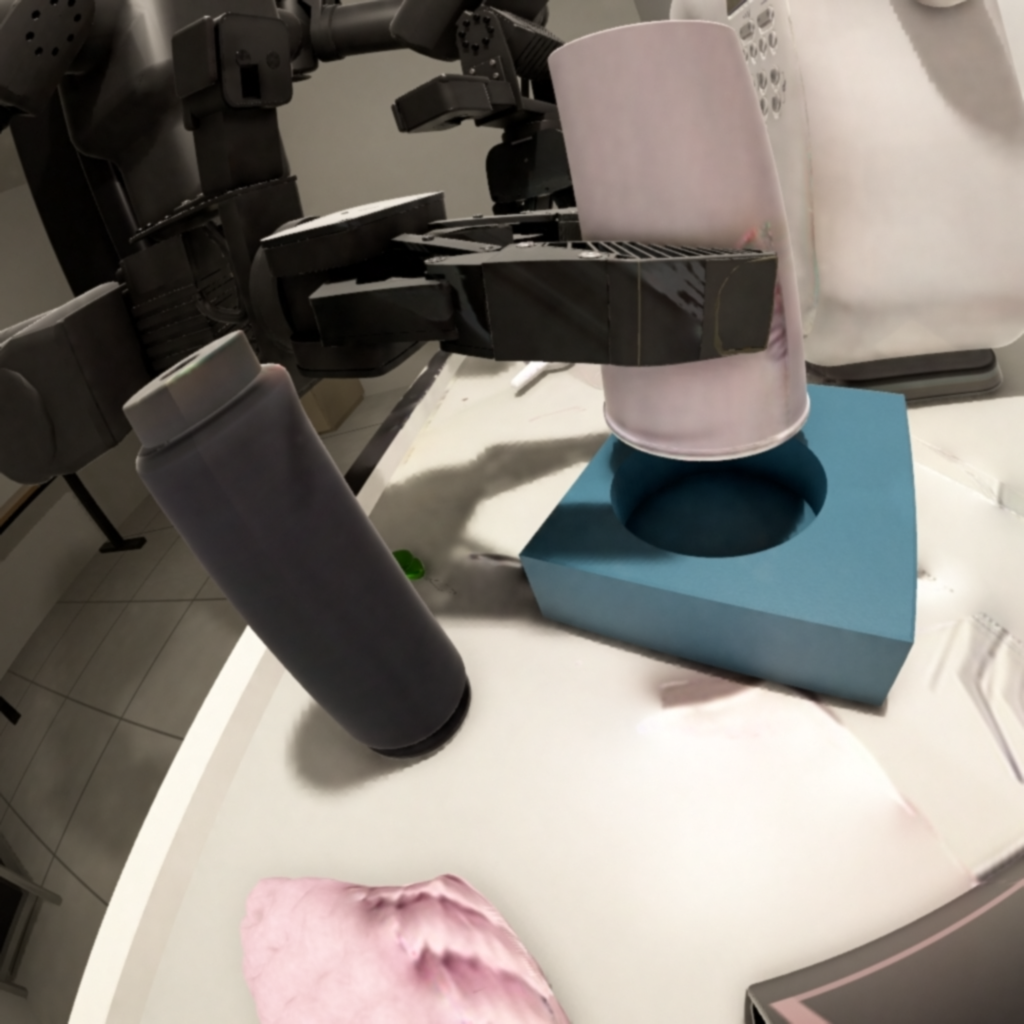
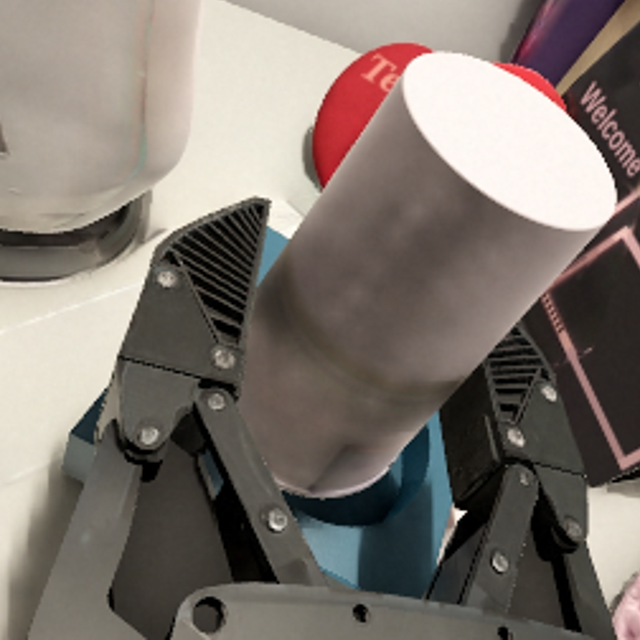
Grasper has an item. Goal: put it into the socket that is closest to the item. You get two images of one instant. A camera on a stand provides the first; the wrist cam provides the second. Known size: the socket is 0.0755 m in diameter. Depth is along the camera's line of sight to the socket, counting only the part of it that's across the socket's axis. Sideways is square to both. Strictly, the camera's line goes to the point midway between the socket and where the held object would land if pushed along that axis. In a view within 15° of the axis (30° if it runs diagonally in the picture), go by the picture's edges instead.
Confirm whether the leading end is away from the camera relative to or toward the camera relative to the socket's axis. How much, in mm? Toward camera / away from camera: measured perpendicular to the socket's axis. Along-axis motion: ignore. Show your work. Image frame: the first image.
The first image: leading end at [706, 403], socket at [718, 478]
The second image: leading end at [311, 392], socket at [343, 422]
Let g be the gap along the axis, d the offset away from the first image's camera, and s the offset to the right in the first image
s ≈ -1.9 mm
In the first image it looks 26.7 mm out along the axis: 0.8 g + 0.6 d = 26.7
In the second image it looks -0.4 mm out along the axis: 0.56 g - 0.47 d + 0.68 s = -0.4
Solving: g = 18.4 mm, d = 20.0 mm
Answer: Away, 20.0 mm
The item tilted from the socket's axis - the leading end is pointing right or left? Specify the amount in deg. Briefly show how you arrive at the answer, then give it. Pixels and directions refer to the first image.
Leading end at [706, 403]
50 mm back along its center line: [691, 263]
If it were straight, that would be at [686, 264]
The difference has a component of 4.7 px right
At about 3.17 px/mm, that's 4.7 / 3.17 = 1.5 mm
Its back end leans asin(1.5 / 50) = 2° that way, so its leading end points left
Answer: Left, 2°
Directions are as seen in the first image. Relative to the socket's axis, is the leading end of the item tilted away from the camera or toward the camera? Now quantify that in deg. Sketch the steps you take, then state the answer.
If it were straight, the item would be seen about 62° from end-on
It's seen about 62° from end-on
Its back end leans 62 - 62 = 0°
Answer: 0°
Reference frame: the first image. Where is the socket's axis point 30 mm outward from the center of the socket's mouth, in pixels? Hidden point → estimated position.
[712, 400]
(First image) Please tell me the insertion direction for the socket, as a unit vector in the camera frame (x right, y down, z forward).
[0.29, 0.76, 0.58]
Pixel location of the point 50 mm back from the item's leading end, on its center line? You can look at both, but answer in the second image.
[372, 311]
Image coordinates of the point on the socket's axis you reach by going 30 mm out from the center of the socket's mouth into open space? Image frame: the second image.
[377, 386]
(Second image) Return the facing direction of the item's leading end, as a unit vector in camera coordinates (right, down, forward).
[-0.44, 0.60, 0.67]
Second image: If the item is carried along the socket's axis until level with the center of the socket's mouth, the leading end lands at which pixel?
[293, 414]
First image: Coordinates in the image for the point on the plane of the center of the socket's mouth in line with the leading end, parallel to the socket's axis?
[710, 446]
